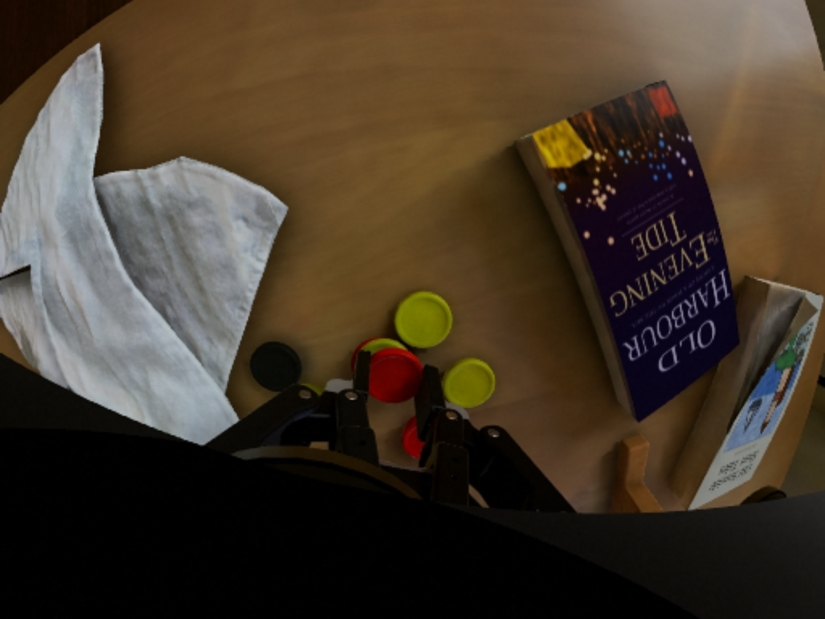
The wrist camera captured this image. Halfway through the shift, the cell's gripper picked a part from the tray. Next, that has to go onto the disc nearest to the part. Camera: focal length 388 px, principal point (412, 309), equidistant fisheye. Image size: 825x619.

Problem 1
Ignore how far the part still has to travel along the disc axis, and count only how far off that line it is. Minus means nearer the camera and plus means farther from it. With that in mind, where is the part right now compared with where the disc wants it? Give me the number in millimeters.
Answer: -2.1 mm
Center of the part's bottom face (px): (392, 373)
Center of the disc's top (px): (383, 368)
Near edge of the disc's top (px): (384, 341)
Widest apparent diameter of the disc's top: 58 px
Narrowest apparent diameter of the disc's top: 51 px
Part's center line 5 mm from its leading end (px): (393, 378)
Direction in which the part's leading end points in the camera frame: [-0.06, -0.37, 0.93]
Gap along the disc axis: 10.0 mm
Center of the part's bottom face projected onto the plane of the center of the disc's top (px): (392, 365)
